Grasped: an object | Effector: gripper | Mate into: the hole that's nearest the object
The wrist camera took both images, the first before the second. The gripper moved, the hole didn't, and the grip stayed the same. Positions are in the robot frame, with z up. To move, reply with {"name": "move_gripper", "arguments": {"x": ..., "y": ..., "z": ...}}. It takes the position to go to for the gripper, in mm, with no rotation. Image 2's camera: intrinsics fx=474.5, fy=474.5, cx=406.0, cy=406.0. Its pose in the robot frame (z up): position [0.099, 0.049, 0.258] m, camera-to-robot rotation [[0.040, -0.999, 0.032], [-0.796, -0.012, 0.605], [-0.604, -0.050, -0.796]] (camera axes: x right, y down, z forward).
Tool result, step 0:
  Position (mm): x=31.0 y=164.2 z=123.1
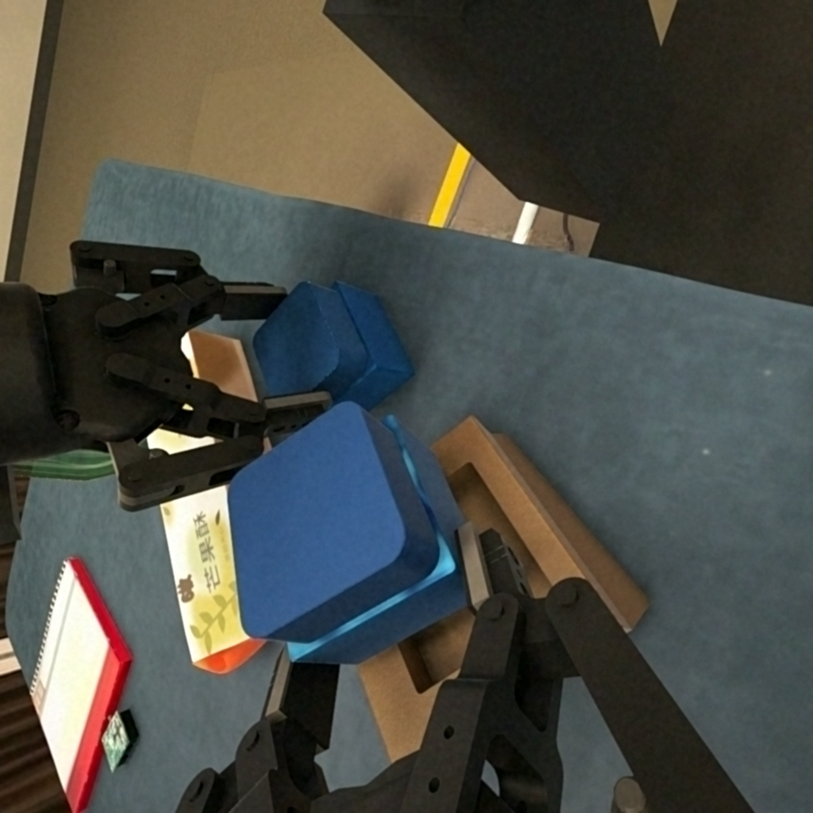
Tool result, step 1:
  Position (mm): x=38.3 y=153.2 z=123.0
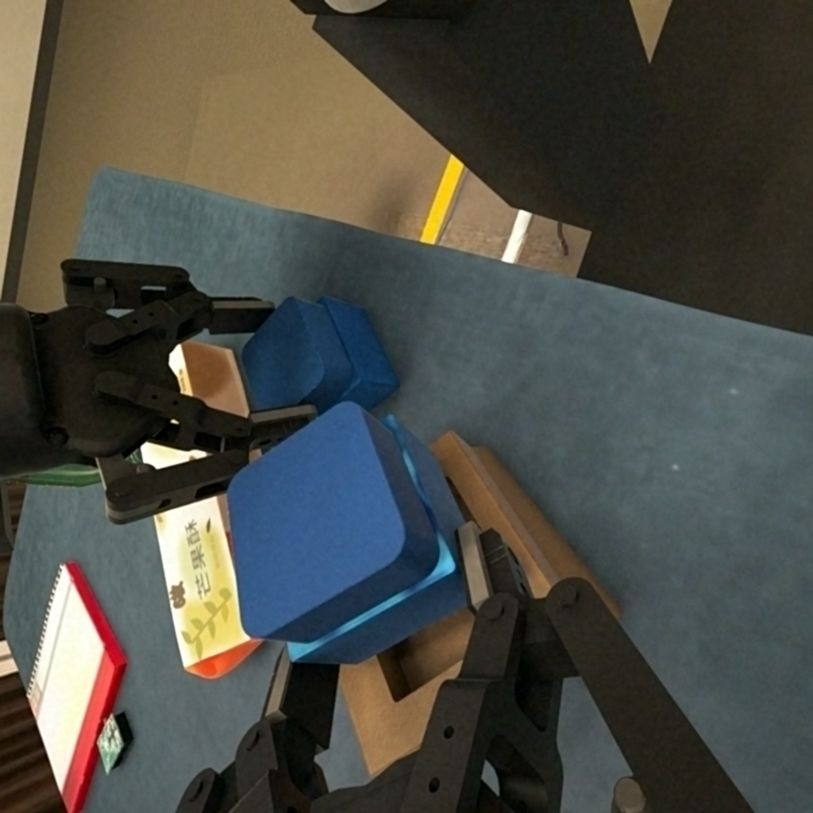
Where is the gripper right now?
x=38.3 y=153.2 z=123.0

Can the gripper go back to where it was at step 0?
{"name": "move_gripper", "arguments": {"x": 31.0, "y": 164.2, "z": 123.1}}
